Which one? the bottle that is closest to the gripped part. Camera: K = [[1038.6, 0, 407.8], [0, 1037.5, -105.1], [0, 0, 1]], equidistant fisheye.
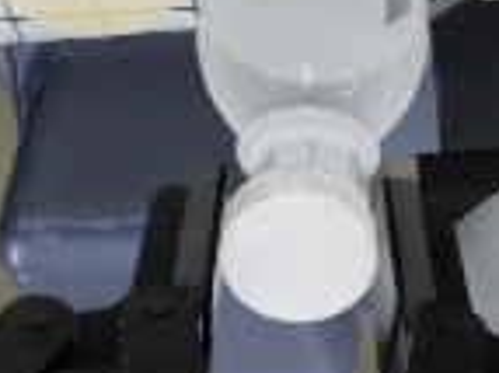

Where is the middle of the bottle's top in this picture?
(310, 201)

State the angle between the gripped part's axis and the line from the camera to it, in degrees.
32.1°

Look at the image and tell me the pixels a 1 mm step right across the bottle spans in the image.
4.8

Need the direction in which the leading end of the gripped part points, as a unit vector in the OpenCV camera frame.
[-0.09, -0.24, 0.97]

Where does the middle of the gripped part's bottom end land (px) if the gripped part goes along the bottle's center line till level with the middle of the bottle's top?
(300, 180)

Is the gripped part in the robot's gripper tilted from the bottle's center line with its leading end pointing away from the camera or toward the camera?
Away

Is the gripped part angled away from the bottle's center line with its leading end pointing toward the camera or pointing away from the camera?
Away

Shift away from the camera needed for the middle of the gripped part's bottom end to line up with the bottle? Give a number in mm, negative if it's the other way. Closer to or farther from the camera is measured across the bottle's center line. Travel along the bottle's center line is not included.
7.1

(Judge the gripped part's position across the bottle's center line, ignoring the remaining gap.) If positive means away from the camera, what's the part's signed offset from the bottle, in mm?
-7.1 mm

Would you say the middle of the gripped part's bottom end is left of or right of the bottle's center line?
Left

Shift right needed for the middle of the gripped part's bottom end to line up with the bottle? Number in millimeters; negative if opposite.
2.3

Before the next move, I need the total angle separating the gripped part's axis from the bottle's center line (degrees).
23.6°
